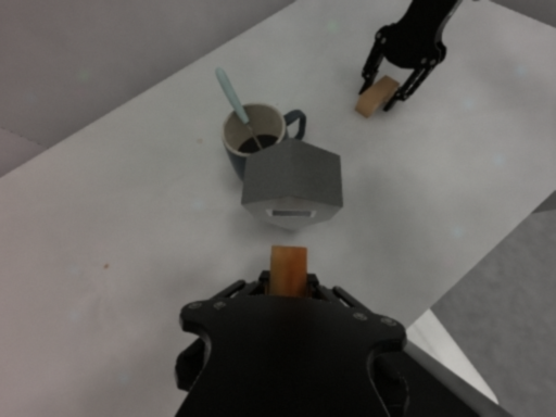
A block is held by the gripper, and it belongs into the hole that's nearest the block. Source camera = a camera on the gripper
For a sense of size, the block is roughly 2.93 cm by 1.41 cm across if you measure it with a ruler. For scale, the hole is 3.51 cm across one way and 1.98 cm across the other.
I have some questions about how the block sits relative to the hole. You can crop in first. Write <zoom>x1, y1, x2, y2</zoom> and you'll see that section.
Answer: <zoom>220, 190, 350, 320</zoom>
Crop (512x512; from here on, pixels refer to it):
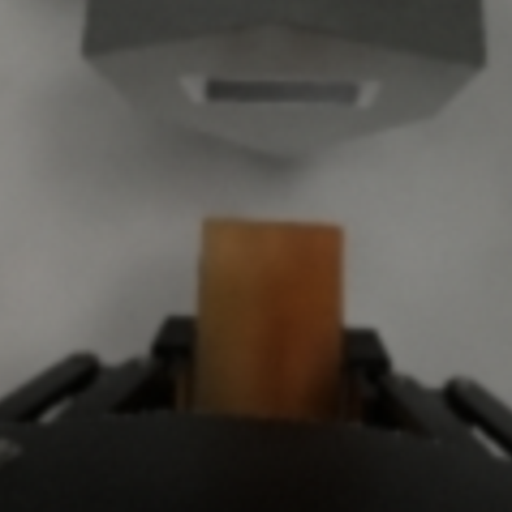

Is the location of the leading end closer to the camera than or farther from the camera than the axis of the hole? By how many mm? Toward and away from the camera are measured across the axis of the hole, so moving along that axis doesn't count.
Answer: Unclear from this view: somewhere between 3 mm farther and 19 mm farther. I'd look again from closer, or from another side.

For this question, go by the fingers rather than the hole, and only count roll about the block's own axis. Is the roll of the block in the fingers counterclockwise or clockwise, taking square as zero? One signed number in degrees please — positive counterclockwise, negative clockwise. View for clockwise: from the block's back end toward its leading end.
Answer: 1

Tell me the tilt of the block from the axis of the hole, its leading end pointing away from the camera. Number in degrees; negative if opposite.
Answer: 0
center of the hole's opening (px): [278, 92]
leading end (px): [272, 222]
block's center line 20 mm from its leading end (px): [269, 320]
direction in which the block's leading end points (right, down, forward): [0.05, -0.96, 0.27]
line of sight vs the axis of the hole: 76°
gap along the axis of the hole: 28 mm
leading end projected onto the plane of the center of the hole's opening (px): [277, 99]
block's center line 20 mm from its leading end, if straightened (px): [269, 320]
